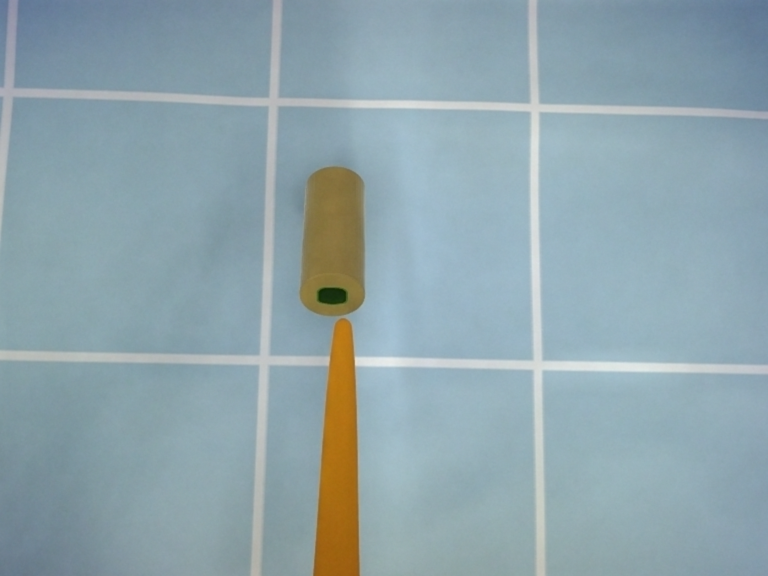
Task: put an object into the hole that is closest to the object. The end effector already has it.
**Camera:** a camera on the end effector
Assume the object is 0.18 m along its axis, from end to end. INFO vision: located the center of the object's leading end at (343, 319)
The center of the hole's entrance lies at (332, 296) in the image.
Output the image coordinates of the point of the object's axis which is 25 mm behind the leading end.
(340, 410)
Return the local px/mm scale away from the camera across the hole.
2.6
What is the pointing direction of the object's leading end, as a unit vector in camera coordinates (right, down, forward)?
[-0.01, -0.77, 0.63]
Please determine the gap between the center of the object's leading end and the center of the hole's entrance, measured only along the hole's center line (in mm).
8.7 mm
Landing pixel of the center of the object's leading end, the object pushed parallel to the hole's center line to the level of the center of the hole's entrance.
(343, 291)
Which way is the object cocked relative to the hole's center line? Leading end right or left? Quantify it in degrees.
0°
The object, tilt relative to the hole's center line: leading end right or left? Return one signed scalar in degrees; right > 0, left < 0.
0
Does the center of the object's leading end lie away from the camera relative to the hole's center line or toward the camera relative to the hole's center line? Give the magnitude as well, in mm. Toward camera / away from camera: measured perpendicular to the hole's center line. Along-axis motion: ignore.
toward, 2.1 mm
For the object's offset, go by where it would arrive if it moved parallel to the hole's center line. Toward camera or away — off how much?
2.1 mm toward the camera.
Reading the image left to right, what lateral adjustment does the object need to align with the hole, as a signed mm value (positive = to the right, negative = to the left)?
-2.8 mm
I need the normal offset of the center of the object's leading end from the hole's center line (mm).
3.5 mm
